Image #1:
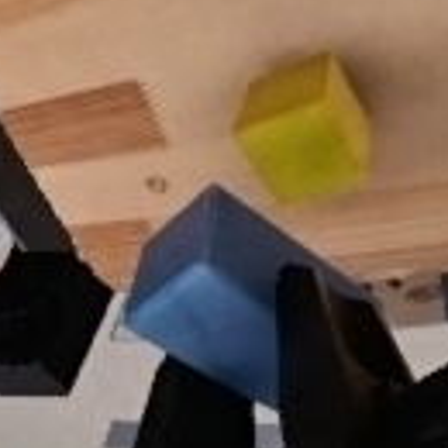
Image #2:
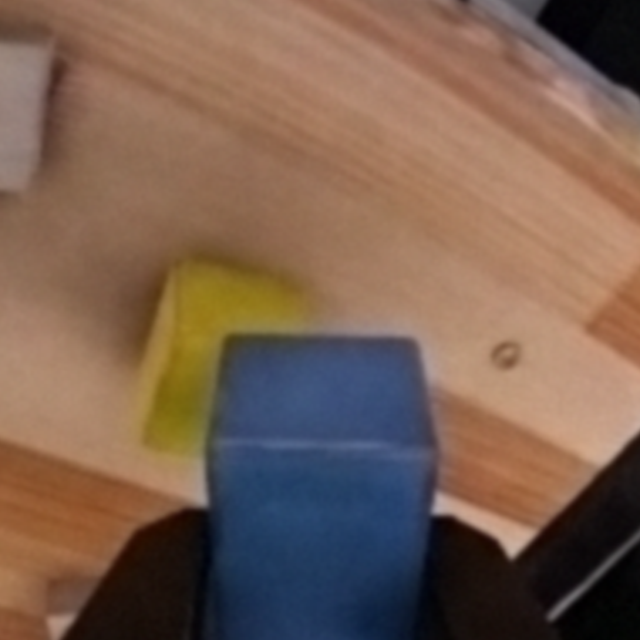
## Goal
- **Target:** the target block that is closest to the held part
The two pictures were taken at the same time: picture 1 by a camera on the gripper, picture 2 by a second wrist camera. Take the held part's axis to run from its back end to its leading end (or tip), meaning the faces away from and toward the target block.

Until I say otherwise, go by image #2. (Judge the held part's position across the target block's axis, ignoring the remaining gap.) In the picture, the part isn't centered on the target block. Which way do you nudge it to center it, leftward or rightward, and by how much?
Leftward, 13.0 mm

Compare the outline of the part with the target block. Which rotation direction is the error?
Counterclockwise

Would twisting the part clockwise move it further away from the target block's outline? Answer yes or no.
No

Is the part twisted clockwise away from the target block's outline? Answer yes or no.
No

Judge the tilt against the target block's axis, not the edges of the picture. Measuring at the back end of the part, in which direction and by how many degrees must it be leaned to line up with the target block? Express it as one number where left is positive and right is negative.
-8°

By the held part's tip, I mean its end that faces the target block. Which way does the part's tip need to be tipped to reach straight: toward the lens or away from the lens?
Toward the lens, by 4°.

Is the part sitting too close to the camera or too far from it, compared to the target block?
Too close
